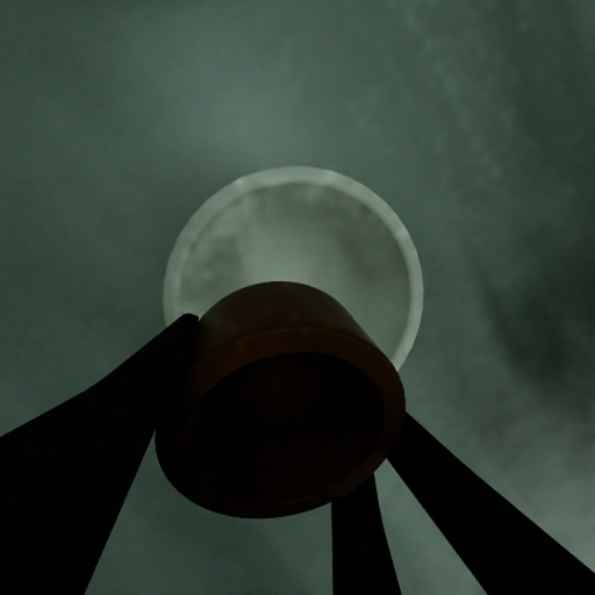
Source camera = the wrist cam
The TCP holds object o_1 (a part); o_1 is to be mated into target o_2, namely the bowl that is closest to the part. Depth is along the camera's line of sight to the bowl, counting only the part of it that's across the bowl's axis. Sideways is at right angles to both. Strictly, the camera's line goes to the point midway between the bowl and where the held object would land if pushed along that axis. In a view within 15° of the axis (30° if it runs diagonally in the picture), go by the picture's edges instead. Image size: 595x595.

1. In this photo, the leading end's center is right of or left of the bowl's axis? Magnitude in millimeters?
14.0 mm left

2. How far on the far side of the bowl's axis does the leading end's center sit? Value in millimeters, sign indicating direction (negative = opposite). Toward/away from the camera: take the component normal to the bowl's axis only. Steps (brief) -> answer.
Leading end at (276, 360), bowl at (301, 306)
Gap along the axis ≈ 22.3 mm
Pushed straight in, it lands at (273, 336)
Its miss has a component of 17.6 px farther from the camera
Scale that way ≈ 2.64 px/mm
Offset = 17.6 / 2.64 = 6.7 mm
So: 6.7

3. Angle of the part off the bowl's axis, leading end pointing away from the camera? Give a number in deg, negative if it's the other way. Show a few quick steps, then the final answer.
If it were straight, the part would be seen about 22° from end-on
It's seen about 35° from end-on
Its back end leans 35 - 22 = 13° farther from the camera, so its leading end points closer to the camera
So: -13
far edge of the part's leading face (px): (303, 417)
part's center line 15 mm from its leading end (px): (283, 398)
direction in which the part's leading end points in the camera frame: [-0.18, -0.36, 0.91]
